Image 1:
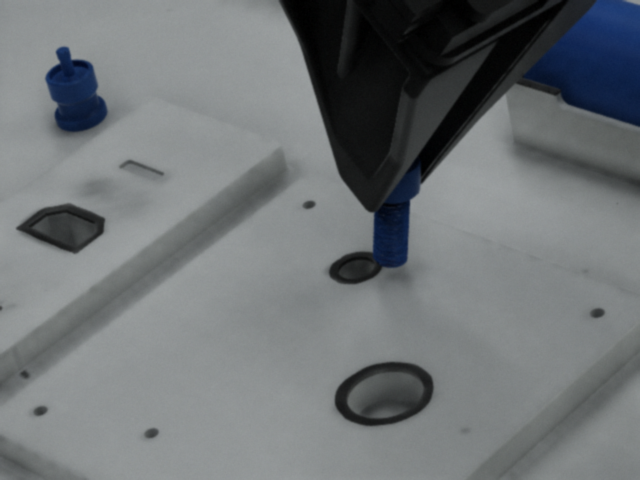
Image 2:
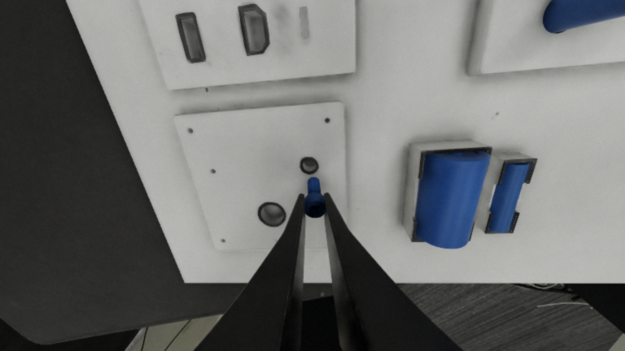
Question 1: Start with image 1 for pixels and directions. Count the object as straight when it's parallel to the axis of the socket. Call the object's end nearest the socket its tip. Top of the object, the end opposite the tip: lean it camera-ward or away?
Away
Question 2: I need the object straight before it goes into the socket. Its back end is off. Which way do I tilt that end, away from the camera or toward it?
Away from the camera.
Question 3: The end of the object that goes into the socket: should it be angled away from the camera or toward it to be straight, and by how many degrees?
Toward the camera, 4°
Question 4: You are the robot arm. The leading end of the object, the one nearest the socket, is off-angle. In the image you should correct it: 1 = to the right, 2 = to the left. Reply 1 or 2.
1
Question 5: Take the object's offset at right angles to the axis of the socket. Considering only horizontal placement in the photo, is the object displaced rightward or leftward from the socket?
It's displaced rightward.
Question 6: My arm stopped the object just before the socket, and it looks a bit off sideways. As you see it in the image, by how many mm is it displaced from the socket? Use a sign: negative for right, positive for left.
-8.3 mm
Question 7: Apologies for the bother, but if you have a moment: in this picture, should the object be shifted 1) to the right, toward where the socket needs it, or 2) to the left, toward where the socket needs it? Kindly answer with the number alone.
2
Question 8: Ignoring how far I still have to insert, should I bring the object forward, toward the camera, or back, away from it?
I should bring it back.
